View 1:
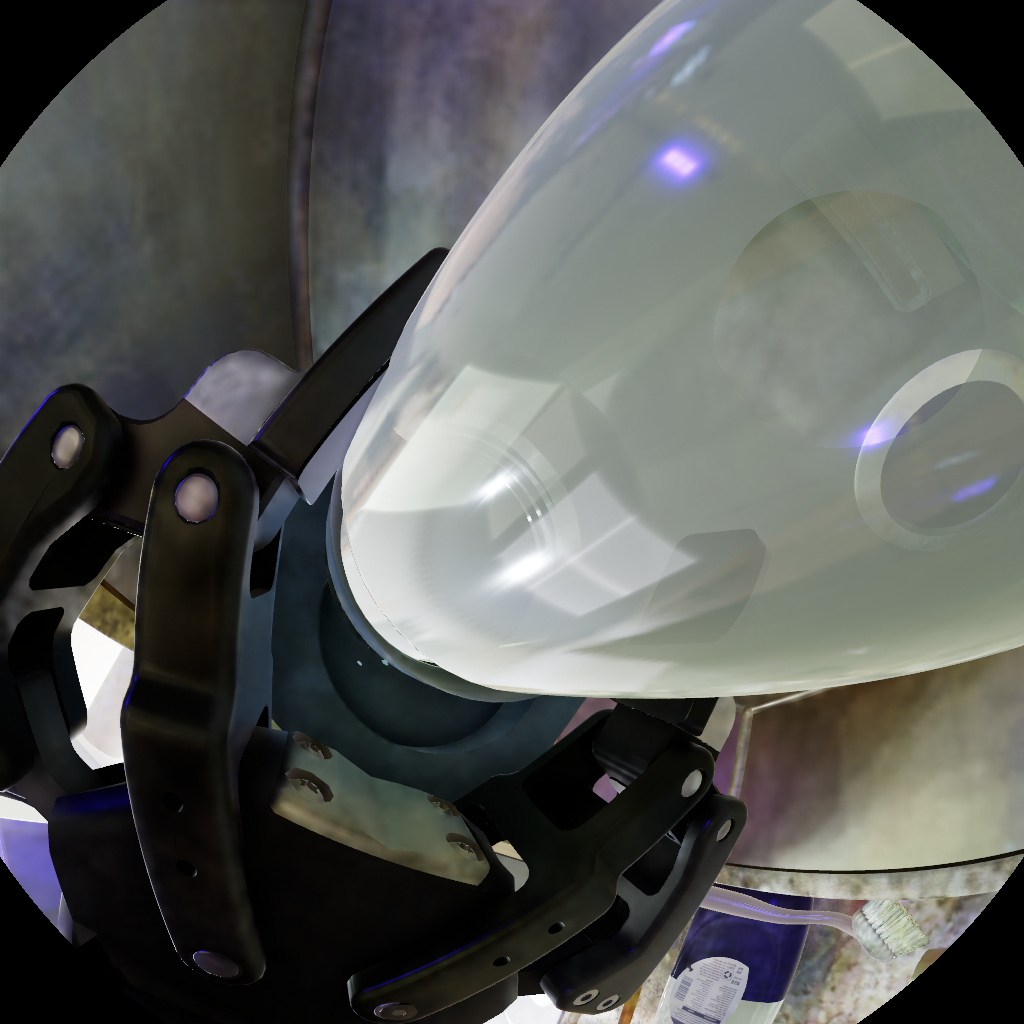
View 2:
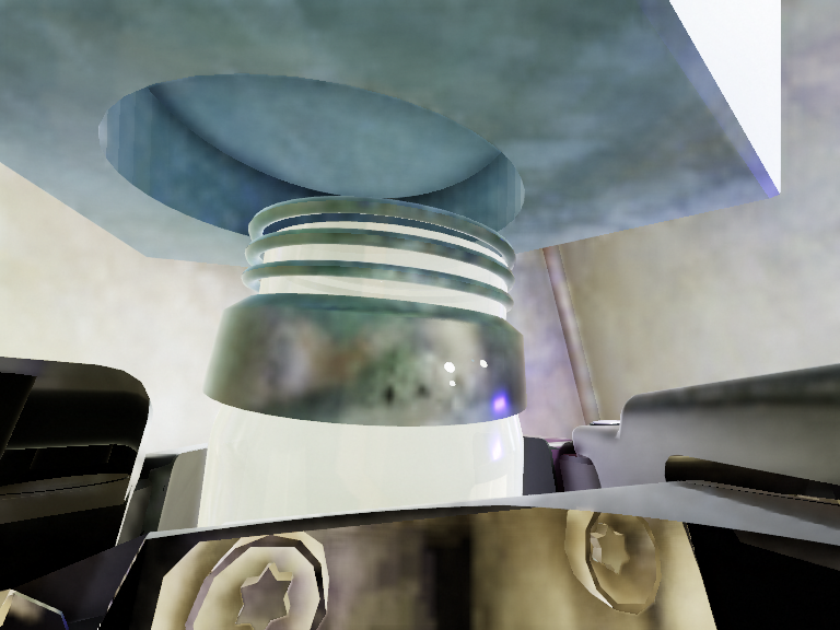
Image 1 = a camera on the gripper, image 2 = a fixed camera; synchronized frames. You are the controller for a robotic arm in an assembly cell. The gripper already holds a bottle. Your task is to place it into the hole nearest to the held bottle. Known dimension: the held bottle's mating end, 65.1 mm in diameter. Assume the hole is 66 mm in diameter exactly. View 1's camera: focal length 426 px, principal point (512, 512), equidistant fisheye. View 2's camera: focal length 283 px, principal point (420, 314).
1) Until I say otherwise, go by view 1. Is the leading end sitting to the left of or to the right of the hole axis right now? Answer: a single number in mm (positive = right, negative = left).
-3.5

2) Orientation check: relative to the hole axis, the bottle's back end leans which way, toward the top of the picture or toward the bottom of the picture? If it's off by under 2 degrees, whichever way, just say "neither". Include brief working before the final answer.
Leading end at (441, 559)
50 mm back along its center line: (560, 496)
If it were straight, that would be at (549, 469)
The difference has a component of 23.3 px toward the bottom of the picture
At about 5.04 px/mm, that's 23.3 / 5.04 = 4.6 mm
Its back end leans asin(4.6 / 50) = 5° that way, so its leading end points toward the top of the picture
=> down

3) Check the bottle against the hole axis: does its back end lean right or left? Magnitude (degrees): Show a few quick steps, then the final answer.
Leading end at (441, 559)
50 mm back along its center line: (560, 496)
If it were straight, that would be at (549, 469)
The difference has a component of 11.2 px right
At about 5.04 px/mm, that's 11.2 / 5.04 = 2.2 mm
Its back end leans asin(2.2 / 50) = 3° that way, so its leading end points left
=> right, 3 degrees

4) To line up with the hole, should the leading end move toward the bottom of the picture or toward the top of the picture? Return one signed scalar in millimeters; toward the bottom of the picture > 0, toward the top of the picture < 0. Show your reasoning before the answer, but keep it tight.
Leading end at (441, 559), hole at (444, 628)
Gap along the axis ≈ 4.2 mm
Pushed straight in, it lands at (436, 563)
Its miss has a component of 63.1 px toward the top of the picture
Scale that way ≈ 3.58 px/mm
Offset = 63.1 / 3.58 = 17.6 mm
=> +17.6
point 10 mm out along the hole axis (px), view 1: (459, 622)
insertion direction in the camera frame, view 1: [-0.50, 0.40, 0.77]
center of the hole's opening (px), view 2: (348, 216)
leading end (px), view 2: (388, 256)
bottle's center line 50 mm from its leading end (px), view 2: (370, 457)
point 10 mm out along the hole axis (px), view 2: (347, 266)
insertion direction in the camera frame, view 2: [0.02, -1.00, 0.01]
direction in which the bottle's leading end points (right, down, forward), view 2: [0.08, -0.99, 0.10]
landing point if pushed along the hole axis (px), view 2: (389, 240)
